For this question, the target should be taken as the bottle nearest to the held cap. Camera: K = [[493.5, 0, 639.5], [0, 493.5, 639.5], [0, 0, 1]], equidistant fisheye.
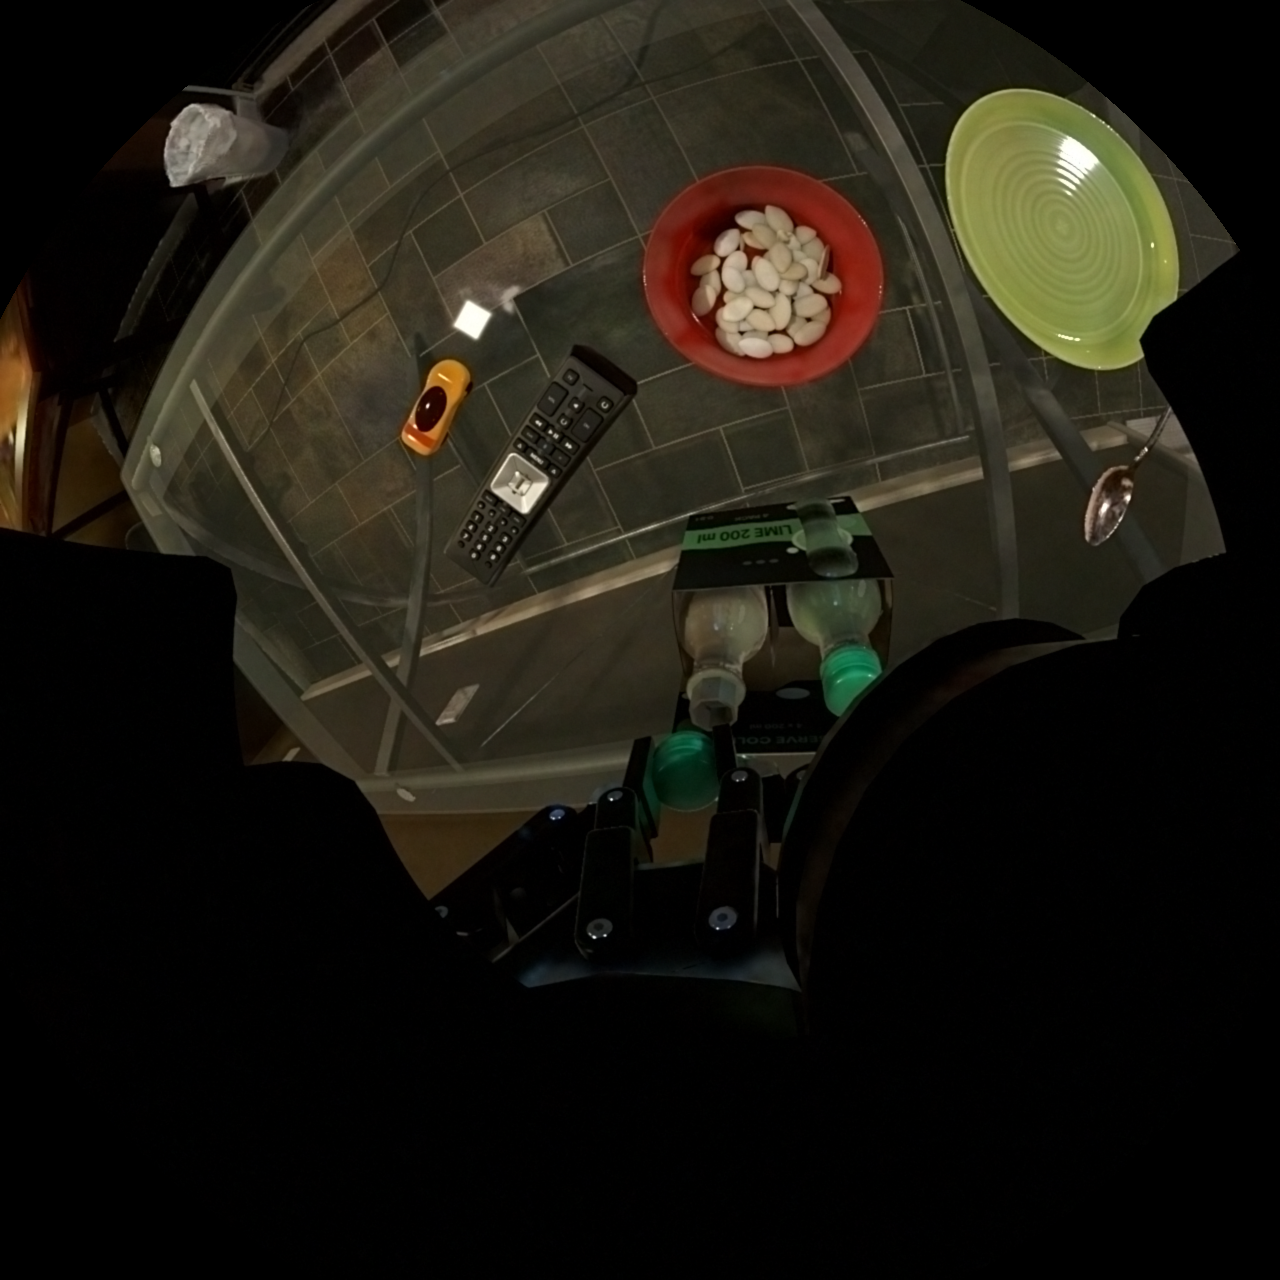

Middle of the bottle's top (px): [712, 715]
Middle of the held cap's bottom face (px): [687, 759]
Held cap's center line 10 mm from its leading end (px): [686, 774]
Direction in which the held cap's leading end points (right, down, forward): [0.09, -0.35, 0.93]
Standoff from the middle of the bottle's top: 2.8 cm
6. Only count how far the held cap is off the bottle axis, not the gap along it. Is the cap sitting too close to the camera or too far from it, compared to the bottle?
Too close
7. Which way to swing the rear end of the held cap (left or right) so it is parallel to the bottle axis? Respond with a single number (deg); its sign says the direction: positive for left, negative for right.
+5
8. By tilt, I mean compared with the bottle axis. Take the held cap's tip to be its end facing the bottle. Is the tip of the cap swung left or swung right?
It's swung left.
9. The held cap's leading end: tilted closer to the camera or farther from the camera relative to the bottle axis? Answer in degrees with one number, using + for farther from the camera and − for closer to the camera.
+17
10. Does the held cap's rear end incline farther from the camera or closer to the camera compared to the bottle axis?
Closer
